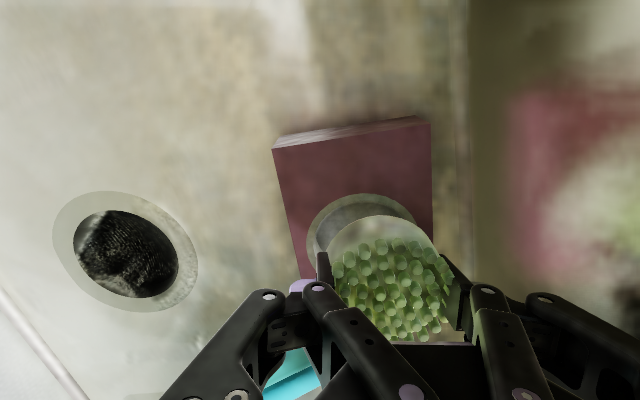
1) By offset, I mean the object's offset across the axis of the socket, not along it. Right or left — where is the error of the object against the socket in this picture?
Right
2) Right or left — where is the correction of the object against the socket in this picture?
Left
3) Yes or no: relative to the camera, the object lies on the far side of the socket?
No
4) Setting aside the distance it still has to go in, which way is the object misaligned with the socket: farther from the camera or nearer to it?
Nearer
